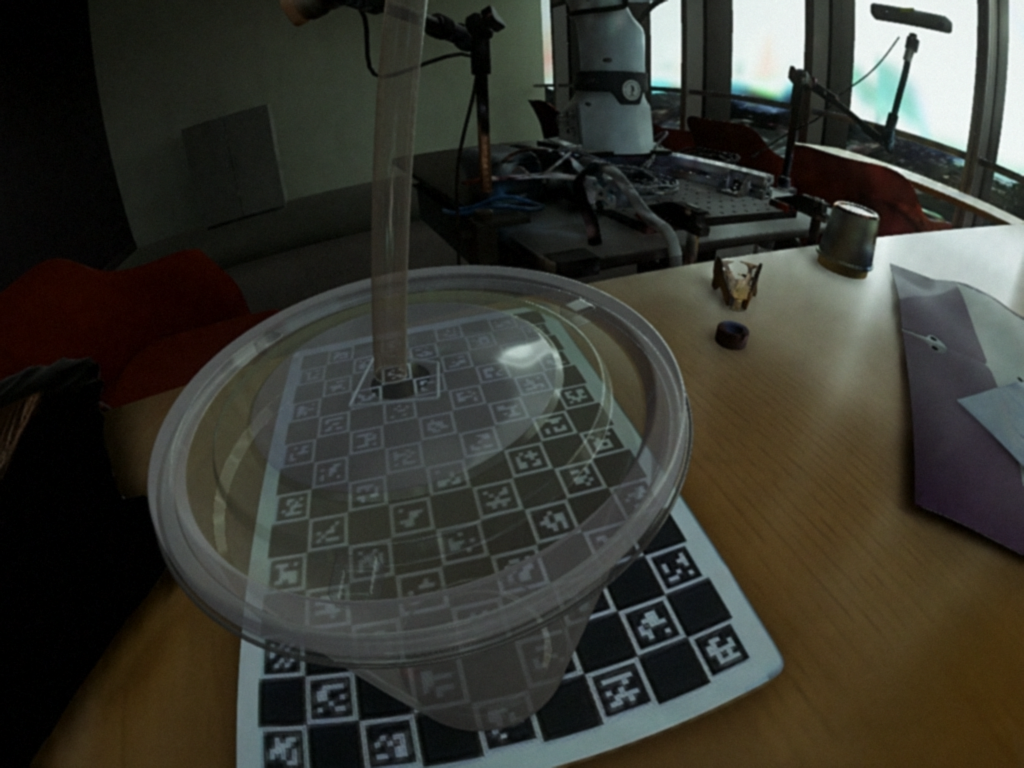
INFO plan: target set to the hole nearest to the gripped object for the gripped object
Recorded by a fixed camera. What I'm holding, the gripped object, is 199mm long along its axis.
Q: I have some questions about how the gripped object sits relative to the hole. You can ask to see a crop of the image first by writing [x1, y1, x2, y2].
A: [280, 220, 530, 470]
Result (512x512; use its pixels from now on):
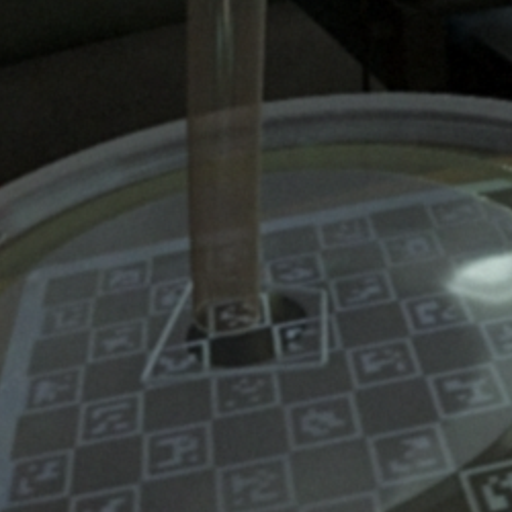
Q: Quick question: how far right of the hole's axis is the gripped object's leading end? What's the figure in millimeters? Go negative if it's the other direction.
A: 0
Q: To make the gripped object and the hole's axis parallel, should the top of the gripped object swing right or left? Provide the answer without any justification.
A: Left
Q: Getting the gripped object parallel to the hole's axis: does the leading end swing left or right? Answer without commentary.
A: Right
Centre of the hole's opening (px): (227,323)
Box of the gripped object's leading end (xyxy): [192, 298, 260, 336]
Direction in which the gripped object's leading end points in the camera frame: [-0.12, 0.83, 0.55]
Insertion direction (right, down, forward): [0.05, 0.81, 0.59]
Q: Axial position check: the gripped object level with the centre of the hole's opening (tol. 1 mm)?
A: Yes
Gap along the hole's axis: 1 mm
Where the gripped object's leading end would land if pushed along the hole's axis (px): (227,323)
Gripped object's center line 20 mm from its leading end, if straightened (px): (180,104)
